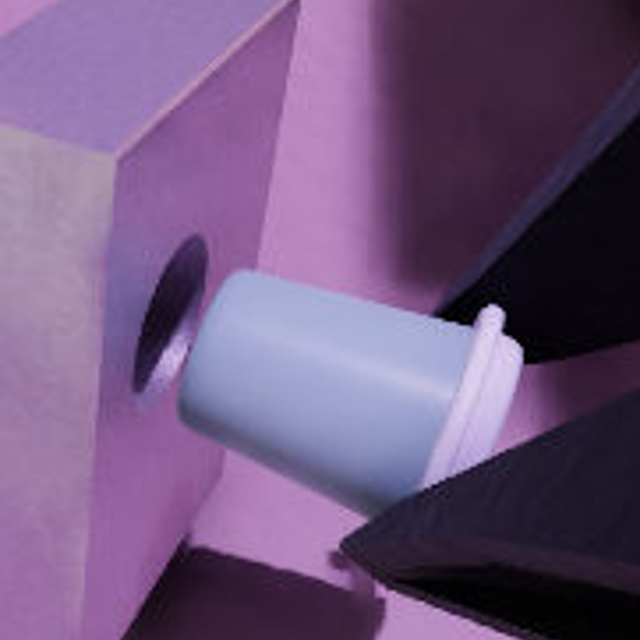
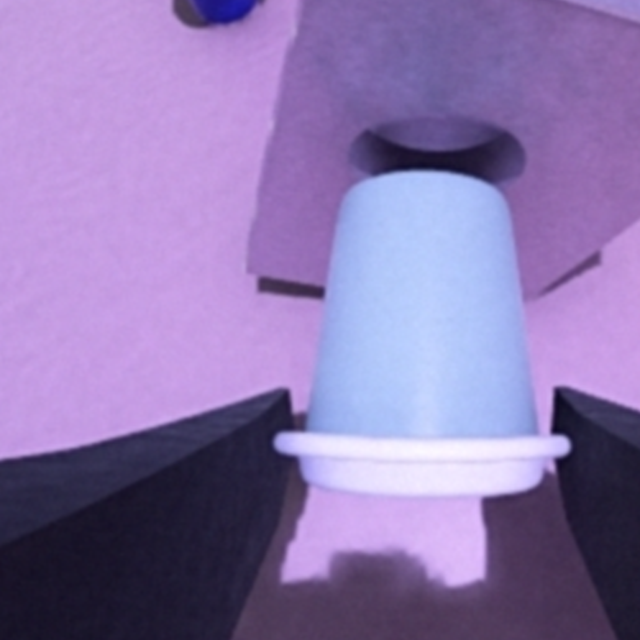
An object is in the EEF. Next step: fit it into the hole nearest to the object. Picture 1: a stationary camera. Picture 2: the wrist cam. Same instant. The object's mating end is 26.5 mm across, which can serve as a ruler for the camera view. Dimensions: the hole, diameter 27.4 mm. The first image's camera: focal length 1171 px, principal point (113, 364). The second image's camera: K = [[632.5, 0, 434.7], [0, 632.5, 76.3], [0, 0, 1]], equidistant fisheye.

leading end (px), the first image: (205, 345)
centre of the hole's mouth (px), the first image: (171, 323)
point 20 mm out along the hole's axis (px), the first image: (298, 364)
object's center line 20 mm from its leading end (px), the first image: (335, 394)
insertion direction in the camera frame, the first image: [-0.90, -0.31, 0.31]
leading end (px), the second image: (424, 201)
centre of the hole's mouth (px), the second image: (436, 164)
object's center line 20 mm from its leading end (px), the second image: (423, 334)
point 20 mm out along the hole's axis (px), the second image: (434, 287)
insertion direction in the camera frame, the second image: [0.02, -0.78, 0.62]
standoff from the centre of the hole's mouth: 6 mm
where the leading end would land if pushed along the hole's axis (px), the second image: (425, 164)
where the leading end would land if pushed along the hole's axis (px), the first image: (167, 332)
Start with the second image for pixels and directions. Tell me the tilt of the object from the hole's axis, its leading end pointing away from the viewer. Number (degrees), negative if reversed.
-5.1
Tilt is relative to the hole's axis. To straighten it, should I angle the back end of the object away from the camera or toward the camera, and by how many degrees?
Toward the camera, 5.1 degrees
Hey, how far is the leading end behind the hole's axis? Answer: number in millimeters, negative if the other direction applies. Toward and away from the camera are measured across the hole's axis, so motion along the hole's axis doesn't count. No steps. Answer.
0
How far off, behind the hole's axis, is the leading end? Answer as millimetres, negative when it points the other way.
0
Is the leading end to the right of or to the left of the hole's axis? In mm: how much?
2 mm left
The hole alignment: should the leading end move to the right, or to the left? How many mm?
2 mm right
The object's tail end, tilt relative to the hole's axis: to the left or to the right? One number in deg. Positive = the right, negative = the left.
0.8
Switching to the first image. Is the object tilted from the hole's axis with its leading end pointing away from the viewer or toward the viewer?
toward
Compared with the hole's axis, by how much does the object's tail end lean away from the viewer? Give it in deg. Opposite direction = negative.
4.6
